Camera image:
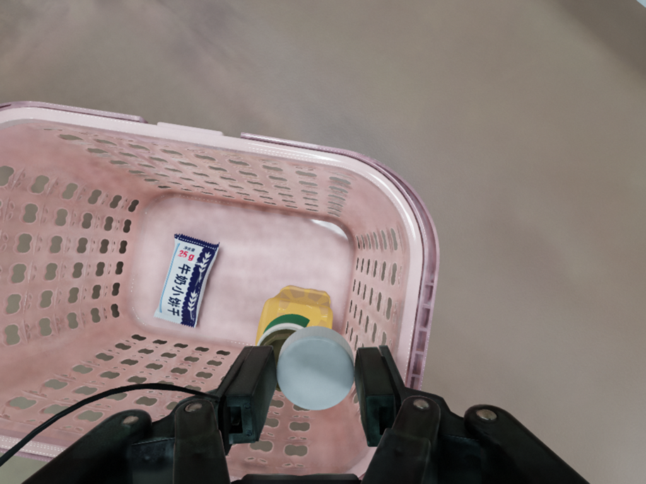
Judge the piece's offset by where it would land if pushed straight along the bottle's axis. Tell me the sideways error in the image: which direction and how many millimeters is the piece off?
Right, 17.0 mm
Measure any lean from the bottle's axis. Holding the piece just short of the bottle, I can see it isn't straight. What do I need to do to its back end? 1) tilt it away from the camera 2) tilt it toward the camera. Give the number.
2
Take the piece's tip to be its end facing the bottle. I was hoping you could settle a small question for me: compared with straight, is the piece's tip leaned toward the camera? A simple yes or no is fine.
Yes
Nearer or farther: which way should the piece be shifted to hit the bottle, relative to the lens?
Farther
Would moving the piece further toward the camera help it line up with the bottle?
No
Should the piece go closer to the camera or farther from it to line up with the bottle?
Farther
